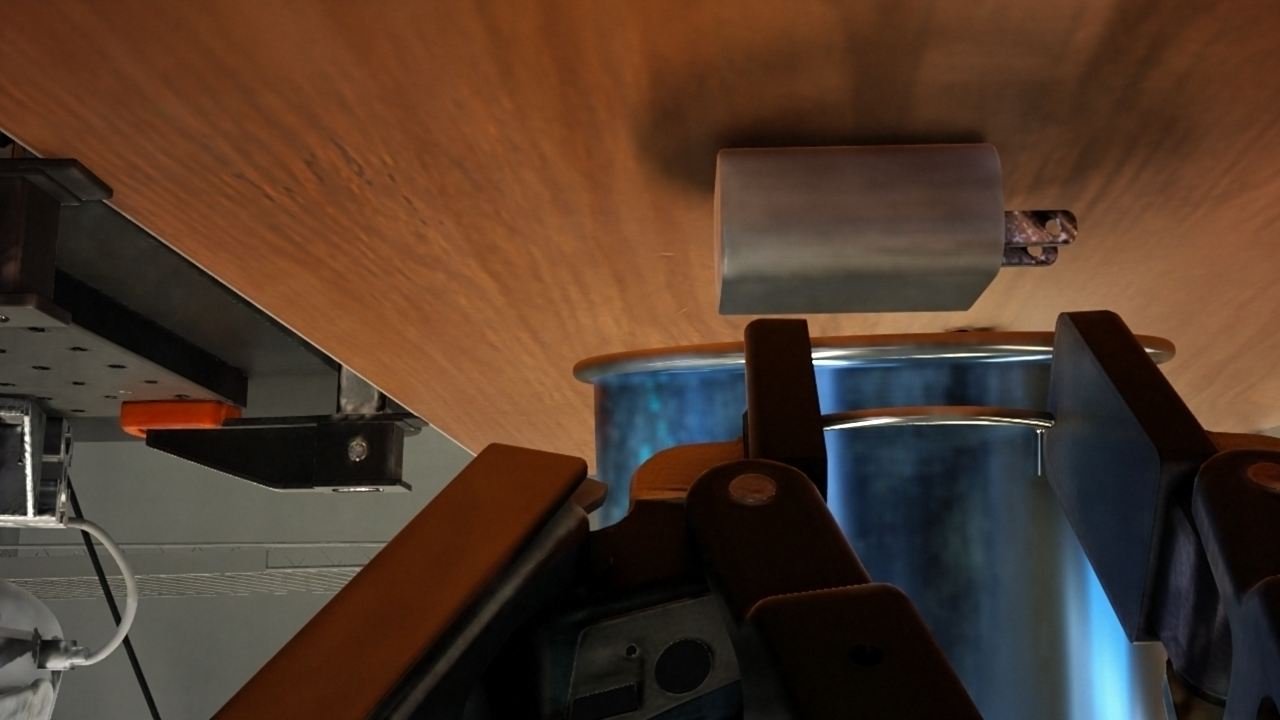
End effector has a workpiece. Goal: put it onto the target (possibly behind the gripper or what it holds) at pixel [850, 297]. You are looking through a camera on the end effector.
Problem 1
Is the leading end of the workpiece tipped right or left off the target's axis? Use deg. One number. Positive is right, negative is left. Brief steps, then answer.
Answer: Leading end at [862, 354]
30 mm back along its center line: [869, 535]
If it were straight, that would be at [871, 535]
The difference has a component of 1.7 px left
At about 6.19 px/mm, that's 1.7 / 6.19 = 0.3 mm
Its back end leans asin(0.3 / 30) = 1° that way, so its leading end points right
So: 1

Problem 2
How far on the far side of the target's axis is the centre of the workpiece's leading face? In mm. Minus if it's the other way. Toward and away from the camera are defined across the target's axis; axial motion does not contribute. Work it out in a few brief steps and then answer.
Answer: Leading end at [862, 354], target at [850, 297]
Gap along the axis ≈ 13.2 mm
Pushed straight on, it lands at [859, 278]
Its miss has a component of 18.7 px toward the camera
Scale that way ≈ 1.51 px/mm
Offset = 18.7 / 1.51 = 12.4 mm
So: -12.4

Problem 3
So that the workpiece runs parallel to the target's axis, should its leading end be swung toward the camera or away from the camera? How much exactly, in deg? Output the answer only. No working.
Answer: 9° away

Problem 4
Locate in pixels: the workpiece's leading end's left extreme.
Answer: [573, 365]

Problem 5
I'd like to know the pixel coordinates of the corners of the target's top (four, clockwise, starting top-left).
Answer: [718, 276], [1005, 271], [968, 315], [714, 320]

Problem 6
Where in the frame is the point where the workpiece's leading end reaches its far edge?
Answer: [863, 368]

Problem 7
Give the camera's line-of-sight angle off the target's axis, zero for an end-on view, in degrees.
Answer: 75

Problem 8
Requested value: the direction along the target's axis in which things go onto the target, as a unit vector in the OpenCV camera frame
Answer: [-0.01, -0.98, 0.22]

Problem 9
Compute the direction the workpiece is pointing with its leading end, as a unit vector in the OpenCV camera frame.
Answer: [-0.03, -1.00, 0.06]
